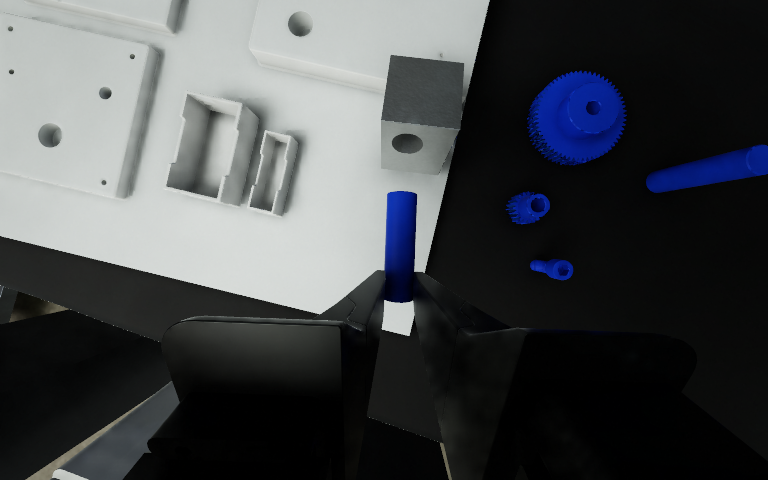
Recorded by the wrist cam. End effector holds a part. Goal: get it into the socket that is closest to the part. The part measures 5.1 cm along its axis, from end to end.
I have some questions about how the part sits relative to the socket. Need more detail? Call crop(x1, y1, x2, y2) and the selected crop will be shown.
crop(260, 70, 580, 390)
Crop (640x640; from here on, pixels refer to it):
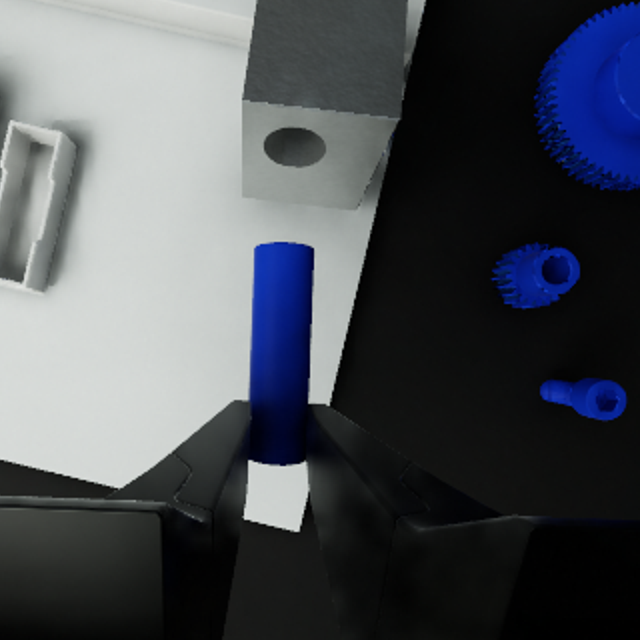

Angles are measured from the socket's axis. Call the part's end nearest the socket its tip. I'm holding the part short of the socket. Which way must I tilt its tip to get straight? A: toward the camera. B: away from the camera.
B

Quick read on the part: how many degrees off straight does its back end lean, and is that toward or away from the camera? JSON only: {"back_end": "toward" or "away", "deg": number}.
{"back_end": "away", "deg": 13}

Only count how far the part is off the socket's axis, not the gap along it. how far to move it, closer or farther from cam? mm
farther, 9.8 mm

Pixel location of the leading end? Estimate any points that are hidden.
(284, 246)

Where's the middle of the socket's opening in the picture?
(294, 148)

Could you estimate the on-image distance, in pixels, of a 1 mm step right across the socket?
3.7

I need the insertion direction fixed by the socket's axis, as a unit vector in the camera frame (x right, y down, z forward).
[0.12, -0.97, 0.22]

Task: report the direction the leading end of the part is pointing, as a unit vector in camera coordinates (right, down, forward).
[0.04, -1.00, 0.01]

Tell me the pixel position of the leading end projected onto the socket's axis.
(281, 262)

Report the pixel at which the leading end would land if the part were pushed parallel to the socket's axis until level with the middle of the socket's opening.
(298, 124)
